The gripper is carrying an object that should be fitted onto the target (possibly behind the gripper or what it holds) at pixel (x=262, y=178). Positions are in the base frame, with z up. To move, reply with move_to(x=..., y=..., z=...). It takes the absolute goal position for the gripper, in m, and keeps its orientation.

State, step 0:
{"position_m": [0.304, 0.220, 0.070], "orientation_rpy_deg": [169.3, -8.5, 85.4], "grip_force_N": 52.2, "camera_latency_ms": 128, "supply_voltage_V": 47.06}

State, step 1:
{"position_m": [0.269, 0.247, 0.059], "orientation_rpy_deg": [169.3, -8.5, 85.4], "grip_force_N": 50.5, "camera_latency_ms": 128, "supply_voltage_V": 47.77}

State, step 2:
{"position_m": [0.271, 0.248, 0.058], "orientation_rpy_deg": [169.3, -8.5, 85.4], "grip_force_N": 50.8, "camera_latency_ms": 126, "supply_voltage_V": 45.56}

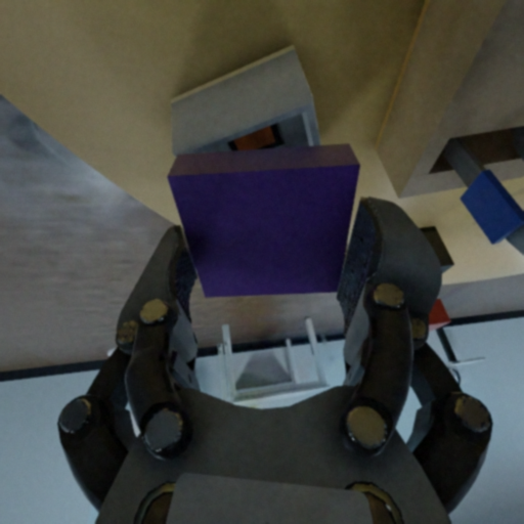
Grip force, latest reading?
50.8 N
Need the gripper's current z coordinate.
0.058 m
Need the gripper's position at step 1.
[0.269, 0.247, 0.059]
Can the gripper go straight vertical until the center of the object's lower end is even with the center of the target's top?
move_to(x=0.271, y=0.248, z=0.040)
